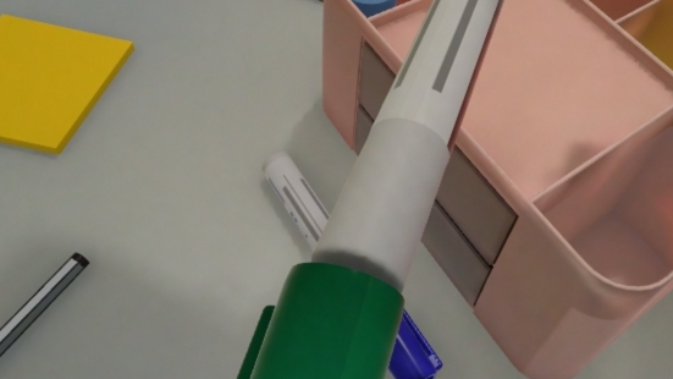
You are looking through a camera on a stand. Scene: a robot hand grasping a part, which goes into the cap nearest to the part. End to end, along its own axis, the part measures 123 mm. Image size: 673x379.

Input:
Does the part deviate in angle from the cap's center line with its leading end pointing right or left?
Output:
Left
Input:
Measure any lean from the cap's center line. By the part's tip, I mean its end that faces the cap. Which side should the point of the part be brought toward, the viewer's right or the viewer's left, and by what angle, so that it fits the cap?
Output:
The viewer's right, 5°
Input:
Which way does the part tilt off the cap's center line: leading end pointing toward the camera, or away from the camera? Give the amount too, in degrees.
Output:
Toward, 8°
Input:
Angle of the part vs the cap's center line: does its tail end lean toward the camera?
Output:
No
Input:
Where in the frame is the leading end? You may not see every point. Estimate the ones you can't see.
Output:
[354, 279]
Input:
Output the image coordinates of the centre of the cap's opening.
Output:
[347, 288]
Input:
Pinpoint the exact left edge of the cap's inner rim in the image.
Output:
[295, 272]
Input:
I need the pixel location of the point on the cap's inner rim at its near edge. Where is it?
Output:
[352, 271]
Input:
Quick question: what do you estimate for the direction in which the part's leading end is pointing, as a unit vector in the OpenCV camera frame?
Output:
[-0.27, 0.67, -0.69]
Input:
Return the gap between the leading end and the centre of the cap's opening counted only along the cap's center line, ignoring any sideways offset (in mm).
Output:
1.5 mm
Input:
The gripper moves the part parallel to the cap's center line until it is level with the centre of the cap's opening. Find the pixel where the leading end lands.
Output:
[351, 290]
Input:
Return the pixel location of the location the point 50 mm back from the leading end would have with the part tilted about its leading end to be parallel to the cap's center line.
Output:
[436, 15]
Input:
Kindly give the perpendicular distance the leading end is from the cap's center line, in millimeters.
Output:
0.7 mm
